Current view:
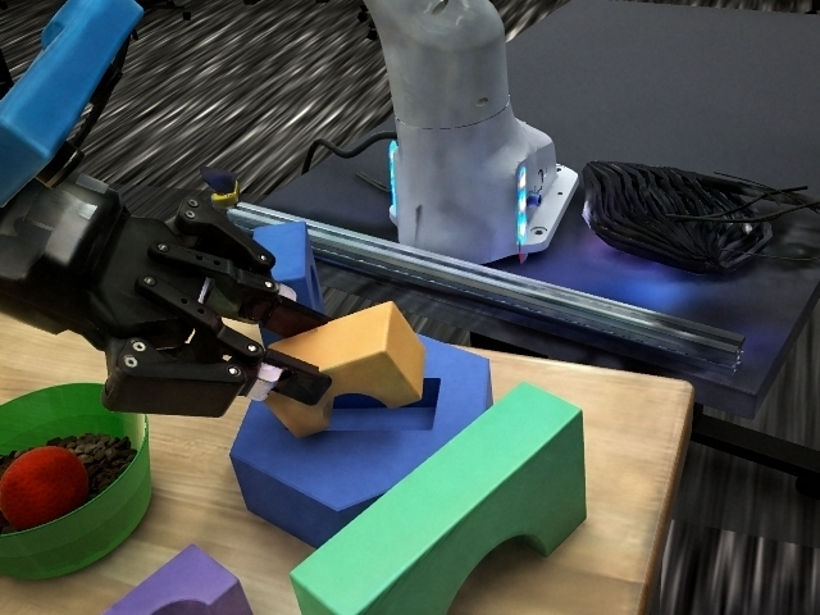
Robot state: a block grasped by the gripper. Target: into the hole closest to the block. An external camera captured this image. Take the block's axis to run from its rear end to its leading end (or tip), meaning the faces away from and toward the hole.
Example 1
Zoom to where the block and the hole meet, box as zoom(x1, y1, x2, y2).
zoom(210, 270, 540, 600)
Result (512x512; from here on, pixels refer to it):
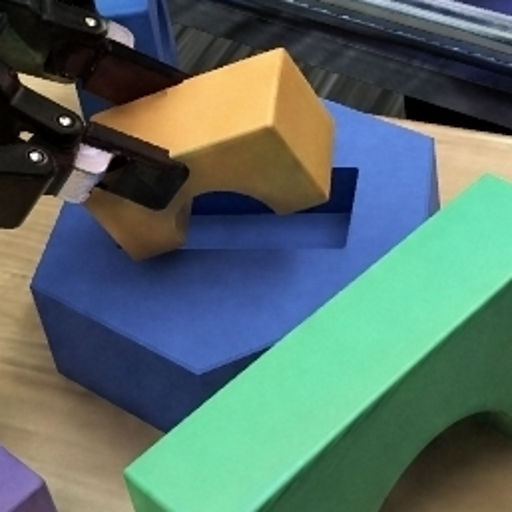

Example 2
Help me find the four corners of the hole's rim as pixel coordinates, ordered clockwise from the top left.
(142, 170), (359, 167), (347, 248), (114, 249)

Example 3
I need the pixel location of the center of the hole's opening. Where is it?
(239, 207)

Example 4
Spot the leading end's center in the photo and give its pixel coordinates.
(236, 193)

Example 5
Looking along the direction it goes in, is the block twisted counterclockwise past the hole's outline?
Yes.

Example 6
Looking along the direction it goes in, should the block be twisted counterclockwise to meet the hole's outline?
No.

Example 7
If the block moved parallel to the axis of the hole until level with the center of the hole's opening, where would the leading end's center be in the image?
(242, 224)

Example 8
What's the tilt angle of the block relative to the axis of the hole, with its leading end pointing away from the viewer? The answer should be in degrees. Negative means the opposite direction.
+1

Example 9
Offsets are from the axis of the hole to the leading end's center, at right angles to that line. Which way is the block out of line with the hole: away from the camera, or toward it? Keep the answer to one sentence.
It is out of line toward the camera.

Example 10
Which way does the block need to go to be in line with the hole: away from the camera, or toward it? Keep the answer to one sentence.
It needs to go away from the camera.

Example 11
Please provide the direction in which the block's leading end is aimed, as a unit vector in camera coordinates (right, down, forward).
[0.46, 0.69, 0.56]

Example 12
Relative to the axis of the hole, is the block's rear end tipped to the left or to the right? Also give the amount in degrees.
21 degrees left

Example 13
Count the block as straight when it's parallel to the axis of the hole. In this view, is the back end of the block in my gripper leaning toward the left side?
Yes

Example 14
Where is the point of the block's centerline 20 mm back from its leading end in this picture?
(206, 155)

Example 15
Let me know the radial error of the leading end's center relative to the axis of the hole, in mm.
9
